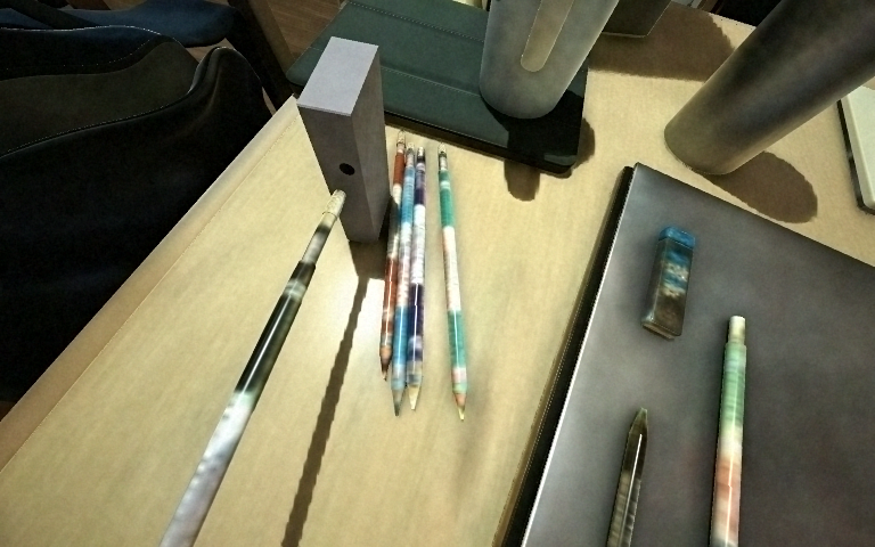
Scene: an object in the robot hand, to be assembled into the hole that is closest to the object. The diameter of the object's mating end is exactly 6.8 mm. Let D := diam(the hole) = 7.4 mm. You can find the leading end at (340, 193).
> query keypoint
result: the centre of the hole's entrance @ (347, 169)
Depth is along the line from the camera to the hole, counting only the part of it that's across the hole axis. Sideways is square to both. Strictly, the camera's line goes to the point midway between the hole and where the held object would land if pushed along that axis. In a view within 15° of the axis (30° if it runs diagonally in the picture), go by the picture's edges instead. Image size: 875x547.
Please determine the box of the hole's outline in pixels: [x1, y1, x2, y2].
[339, 163, 354, 175]
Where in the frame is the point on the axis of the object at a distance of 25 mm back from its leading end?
(322, 233)
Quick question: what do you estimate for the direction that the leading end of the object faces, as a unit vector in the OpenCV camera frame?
[0.15, -0.85, 0.51]
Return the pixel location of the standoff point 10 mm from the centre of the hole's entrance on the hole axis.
(340, 186)
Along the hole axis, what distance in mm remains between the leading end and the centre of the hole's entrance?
7.3 mm
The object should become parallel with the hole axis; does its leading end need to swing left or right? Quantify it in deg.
4° left
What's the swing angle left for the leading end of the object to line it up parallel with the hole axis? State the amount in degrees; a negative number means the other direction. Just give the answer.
+4
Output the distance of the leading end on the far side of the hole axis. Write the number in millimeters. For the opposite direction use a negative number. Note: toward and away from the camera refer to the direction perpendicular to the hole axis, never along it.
+9.5
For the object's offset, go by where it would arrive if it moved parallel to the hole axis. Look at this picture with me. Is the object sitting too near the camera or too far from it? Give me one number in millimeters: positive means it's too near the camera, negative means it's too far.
-9.5 mm
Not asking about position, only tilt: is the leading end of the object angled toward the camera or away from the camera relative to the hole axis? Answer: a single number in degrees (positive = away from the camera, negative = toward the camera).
+6
